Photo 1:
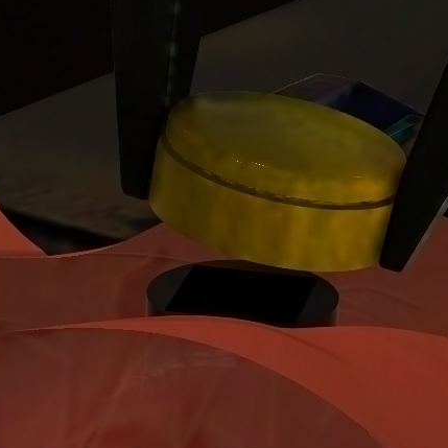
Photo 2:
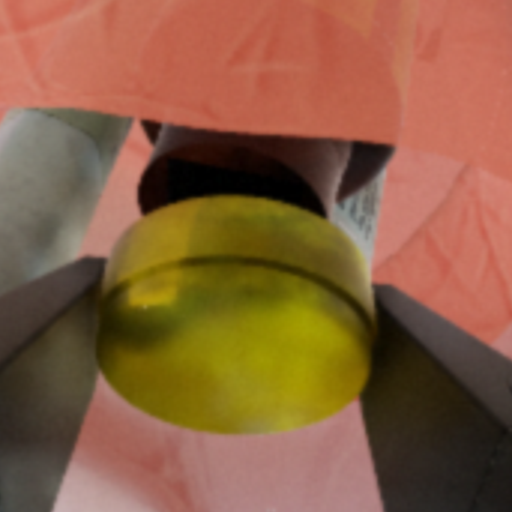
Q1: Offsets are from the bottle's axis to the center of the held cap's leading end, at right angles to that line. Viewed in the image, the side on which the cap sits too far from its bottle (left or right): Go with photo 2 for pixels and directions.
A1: Right
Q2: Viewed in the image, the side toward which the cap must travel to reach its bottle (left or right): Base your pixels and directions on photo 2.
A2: Left
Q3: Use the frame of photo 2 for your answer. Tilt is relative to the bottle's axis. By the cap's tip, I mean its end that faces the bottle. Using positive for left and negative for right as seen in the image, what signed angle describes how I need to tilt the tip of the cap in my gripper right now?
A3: -9°
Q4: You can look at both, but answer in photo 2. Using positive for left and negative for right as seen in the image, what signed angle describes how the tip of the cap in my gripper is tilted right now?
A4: 9°
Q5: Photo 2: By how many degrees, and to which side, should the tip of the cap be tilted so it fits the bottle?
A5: 9° to the right
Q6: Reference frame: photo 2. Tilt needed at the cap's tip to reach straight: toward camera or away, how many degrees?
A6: Toward, 2°
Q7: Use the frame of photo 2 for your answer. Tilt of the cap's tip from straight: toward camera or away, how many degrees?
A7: Away, 2°
